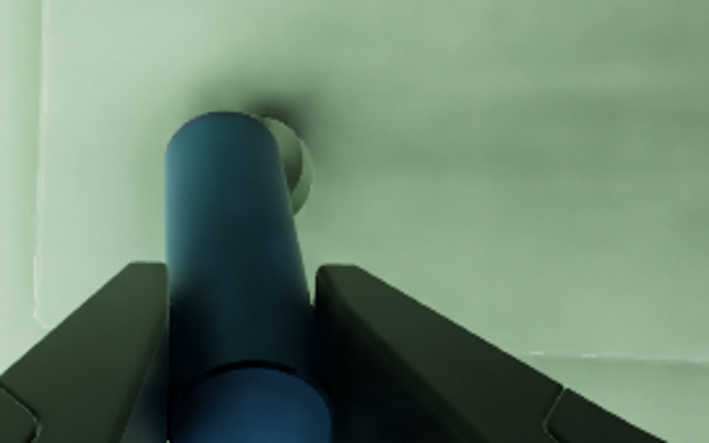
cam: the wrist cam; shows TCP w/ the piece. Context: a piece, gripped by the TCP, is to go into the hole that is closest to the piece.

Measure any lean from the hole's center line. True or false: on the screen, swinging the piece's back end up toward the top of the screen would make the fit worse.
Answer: False
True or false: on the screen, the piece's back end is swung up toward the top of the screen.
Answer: False
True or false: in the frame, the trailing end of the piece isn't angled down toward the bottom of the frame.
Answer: False
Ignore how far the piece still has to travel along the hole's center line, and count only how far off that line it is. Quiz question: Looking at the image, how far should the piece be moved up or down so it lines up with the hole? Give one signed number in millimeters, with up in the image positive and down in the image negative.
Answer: -2.6 mm
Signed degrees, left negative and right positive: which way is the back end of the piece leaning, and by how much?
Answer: +2°
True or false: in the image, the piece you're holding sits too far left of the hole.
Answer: True
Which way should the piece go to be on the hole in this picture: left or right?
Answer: right
